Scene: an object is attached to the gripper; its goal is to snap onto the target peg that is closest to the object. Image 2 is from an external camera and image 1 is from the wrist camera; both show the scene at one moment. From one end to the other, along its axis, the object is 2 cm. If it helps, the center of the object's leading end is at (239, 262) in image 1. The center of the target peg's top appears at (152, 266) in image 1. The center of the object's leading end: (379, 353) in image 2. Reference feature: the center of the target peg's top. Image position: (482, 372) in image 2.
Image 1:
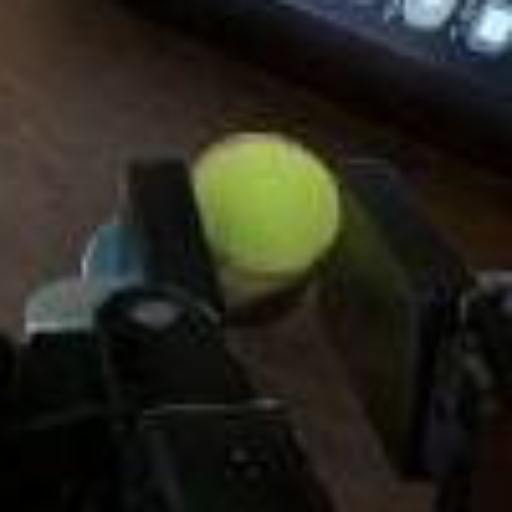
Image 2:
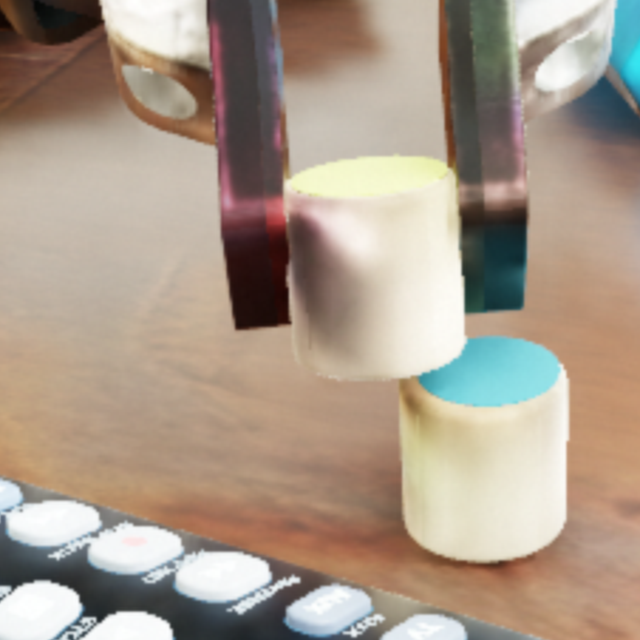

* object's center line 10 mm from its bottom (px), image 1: (252, 231)
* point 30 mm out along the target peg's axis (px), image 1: (172, 133)
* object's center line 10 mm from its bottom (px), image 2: (373, 263)
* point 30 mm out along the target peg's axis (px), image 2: (477, 104)
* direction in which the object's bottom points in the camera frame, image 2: [0.09, 0.90, 0.42]
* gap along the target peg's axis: 0.0025 m
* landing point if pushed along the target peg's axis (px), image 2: (380, 374)
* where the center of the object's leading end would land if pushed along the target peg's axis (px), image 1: (237, 272)
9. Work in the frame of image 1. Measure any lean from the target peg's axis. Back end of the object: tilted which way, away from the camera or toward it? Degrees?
Toward the camera, 8°
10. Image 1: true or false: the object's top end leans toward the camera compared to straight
true
